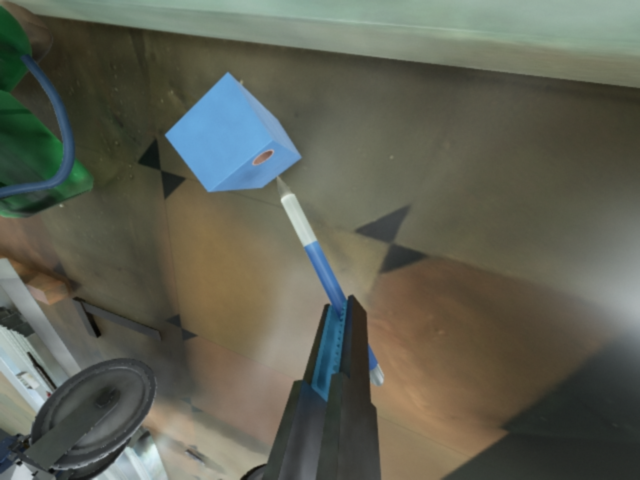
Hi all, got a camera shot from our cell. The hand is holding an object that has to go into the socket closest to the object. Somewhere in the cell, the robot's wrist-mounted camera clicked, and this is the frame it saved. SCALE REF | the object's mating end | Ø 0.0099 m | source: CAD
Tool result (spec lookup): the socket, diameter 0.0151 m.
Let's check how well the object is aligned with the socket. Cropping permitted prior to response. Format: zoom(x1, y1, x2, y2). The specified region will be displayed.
zoom(230, 140, 330, 240)
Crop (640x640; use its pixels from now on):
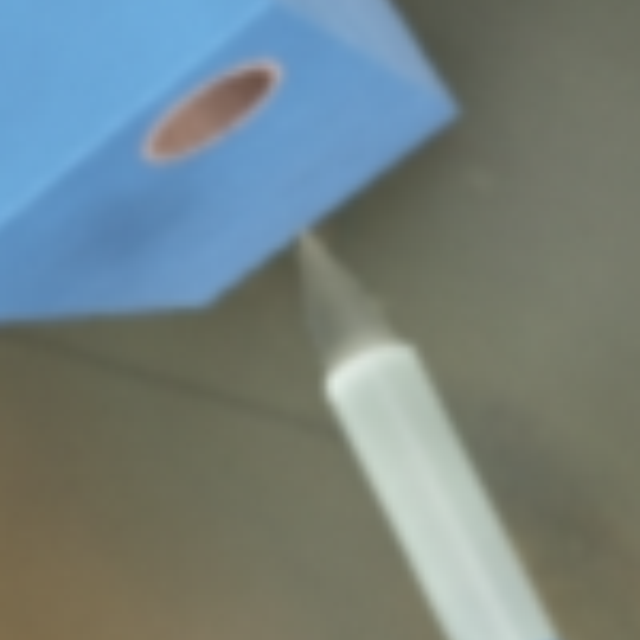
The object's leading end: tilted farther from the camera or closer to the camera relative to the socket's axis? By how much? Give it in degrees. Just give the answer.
15° farther
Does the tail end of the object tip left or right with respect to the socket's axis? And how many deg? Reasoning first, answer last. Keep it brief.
Leading end at (300, 231)
30 mm back along its center line: (422, 478)
If it were straight, that would be at (459, 466)
The difference has a component of 36.0 px left
At about 9.25 px/mm, that's 36.0 / 9.25 = 3.9 mm
Its tail end leans asin(3.9 / 30) = 7° that way, so its leading end points right
Final answer: 7° left
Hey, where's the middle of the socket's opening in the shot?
(213, 112)
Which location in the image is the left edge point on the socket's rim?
(153, 153)
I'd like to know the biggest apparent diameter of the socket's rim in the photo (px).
142
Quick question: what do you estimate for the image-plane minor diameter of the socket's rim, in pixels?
45
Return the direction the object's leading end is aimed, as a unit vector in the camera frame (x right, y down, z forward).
[-0.45, -0.89, 0.08]
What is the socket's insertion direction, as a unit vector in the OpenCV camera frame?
[-0.55, -0.81, -0.18]
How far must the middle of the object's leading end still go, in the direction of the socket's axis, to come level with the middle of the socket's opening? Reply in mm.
15.2 mm
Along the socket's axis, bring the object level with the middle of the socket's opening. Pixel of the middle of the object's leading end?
(214, 104)
